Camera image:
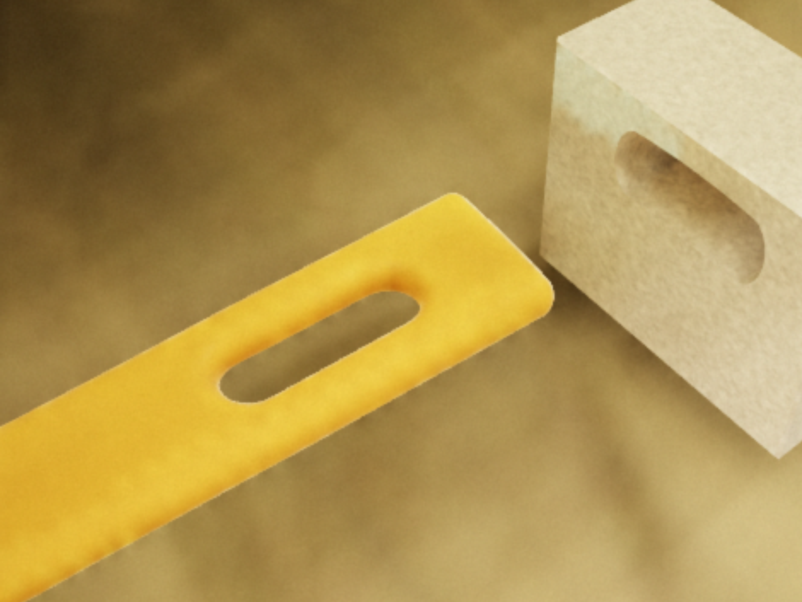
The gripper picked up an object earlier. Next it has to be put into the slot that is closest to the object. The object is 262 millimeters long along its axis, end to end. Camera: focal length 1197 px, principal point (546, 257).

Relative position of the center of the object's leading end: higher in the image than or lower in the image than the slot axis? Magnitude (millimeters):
7.7 mm higher
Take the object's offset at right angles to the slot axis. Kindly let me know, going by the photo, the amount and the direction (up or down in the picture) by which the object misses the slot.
Up, 7.7 mm
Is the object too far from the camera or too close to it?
Too far from the camera, by 1.9 mm.
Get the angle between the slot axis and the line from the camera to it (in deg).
53
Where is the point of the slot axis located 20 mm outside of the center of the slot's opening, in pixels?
(580, 269)
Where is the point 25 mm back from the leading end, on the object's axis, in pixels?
(340, 332)
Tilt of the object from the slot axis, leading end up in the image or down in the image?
down
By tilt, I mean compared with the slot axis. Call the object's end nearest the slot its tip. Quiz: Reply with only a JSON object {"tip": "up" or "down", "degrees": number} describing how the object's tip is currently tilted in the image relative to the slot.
{"tip": "down", "degrees": 2}
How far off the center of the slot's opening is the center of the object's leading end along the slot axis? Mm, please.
26.4 mm
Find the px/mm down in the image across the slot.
7.2
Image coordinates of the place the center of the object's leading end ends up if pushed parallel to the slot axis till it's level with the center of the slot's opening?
(651, 161)
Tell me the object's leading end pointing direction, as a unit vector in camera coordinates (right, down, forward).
[0.79, -0.42, 0.45]
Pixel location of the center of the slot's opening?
(686, 204)
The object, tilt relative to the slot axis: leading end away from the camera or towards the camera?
towards
